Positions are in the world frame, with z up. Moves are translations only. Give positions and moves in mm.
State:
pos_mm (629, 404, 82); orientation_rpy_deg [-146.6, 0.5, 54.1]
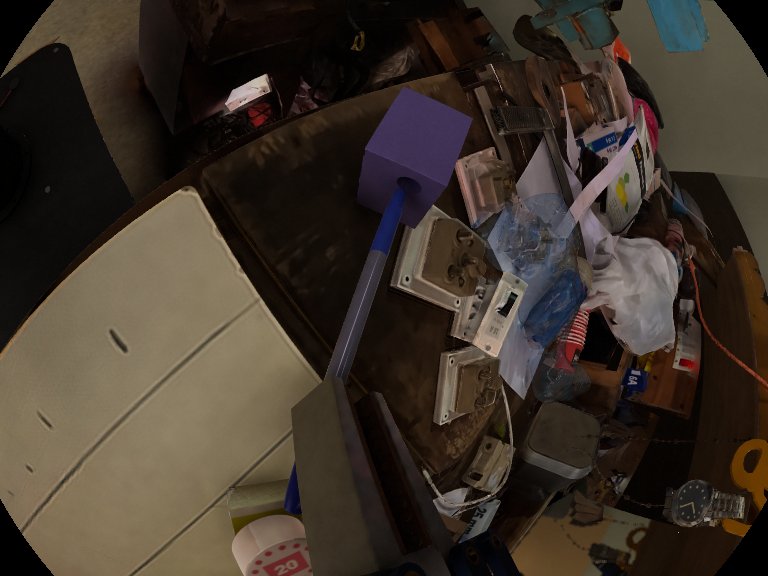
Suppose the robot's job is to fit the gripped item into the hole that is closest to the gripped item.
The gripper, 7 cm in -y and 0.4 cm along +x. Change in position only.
(4, -70, 0)
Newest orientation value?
[-146.6, 0.5, 54.1]
